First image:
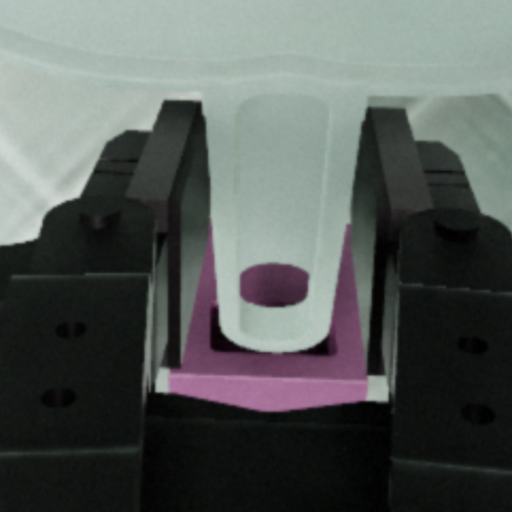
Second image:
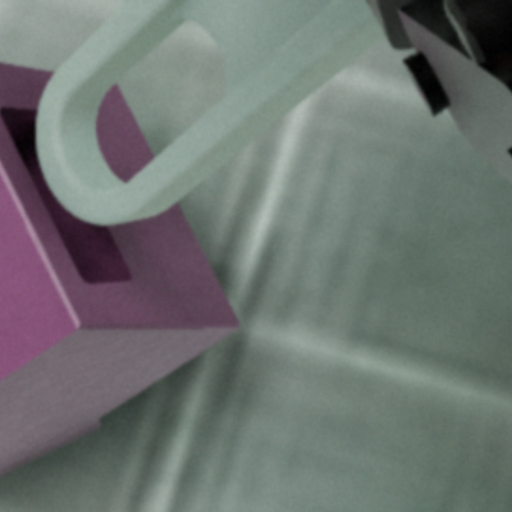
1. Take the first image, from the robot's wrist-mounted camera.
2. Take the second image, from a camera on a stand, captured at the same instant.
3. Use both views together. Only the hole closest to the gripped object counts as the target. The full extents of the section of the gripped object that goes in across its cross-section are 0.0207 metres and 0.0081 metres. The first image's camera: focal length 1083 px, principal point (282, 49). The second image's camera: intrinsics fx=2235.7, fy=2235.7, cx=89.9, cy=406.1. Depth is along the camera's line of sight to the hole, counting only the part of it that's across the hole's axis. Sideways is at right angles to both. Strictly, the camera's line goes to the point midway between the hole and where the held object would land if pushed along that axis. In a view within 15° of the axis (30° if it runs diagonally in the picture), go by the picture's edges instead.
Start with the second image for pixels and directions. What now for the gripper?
Tilt the gripped object's tail end 5 deg toward the bottom of the picture and 11 deg further from the camera, pivoting on its leading end. Shift the gripped object 0.003 m further from the camera. Then push it straight in.
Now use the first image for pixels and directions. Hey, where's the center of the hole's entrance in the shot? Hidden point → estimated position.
(272, 327)
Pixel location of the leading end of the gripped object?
(271, 334)
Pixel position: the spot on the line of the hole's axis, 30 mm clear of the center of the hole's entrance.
(279, 220)
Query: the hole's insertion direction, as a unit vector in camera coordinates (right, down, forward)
[-0.05, 0.80, 0.60]
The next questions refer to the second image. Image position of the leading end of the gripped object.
(63, 180)
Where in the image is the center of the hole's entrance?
(66, 194)
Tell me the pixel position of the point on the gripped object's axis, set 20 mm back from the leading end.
(171, 85)
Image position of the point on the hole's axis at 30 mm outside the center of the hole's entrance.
(259, 57)
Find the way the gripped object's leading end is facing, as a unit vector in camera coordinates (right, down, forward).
[-0.62, 0.48, 0.63]
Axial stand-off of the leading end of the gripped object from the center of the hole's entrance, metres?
0.002 m
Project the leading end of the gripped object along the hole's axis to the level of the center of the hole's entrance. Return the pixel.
(48, 191)
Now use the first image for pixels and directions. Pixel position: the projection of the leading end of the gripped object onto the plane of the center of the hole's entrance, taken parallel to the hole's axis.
(271, 342)
